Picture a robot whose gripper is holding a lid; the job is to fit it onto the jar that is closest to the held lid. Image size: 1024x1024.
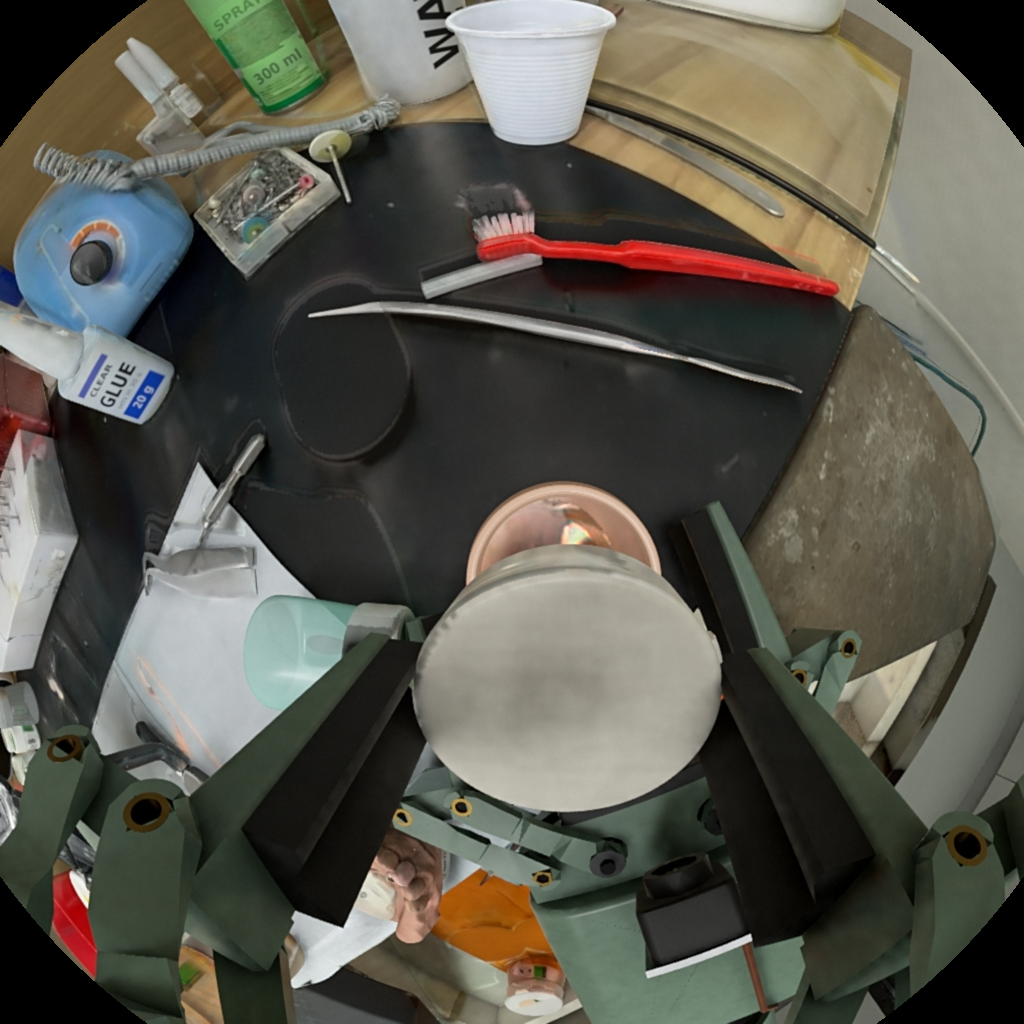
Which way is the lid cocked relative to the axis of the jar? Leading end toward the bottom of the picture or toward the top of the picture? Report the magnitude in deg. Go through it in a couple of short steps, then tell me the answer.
Leading end at [567, 667]
10 mm back along its center line: [567, 694]
If it were straight, that would be at [568, 680]
The difference has a component of 15.4 px toward the bottom of the picture
At about 4.8 px/mm, that's 15.4 / 4.8 = 3.2 mm
Its rear end leans asin(3.2 / 10) = 19° that way, so its leading end points toward the top of the picture
Answer: 19° up

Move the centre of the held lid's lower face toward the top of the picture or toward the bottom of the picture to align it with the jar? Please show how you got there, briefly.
Leading end at [567, 667], jar at [564, 583]
Gap along the axis ≈ 15.6 mm
Pushed straight on, it lands at [566, 651]
Its miss has a component of 68.8 px toward the bottom of the picture
Scale that way ≈ 3.94 px/mm
Offset = 68.8 / 3.94 = 17.5 mm
Answer: up

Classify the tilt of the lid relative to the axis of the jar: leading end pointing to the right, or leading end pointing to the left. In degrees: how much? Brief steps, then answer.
Leading end at [567, 667]
10 mm back along its center line: [567, 694]
If it were straight, that would be at [568, 680]
The difference has a component of 0.8 px to the left
At about 5.14 px/mm, that's 0.8 / 5.14 = 0.2 mm
Its rear end leans asin(0.2 / 10) = 1° that way, so its leading end points to the right
Answer: 1° right

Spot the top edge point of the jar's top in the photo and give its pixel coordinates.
[563, 483]

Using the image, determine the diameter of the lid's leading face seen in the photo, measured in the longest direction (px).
256

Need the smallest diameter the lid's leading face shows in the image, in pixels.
214

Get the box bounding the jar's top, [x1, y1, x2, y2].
[466, 485, 660, 677]

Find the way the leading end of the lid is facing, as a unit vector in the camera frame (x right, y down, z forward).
[0.11, -0.22, 0.97]

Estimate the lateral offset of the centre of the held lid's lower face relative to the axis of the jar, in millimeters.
17.4
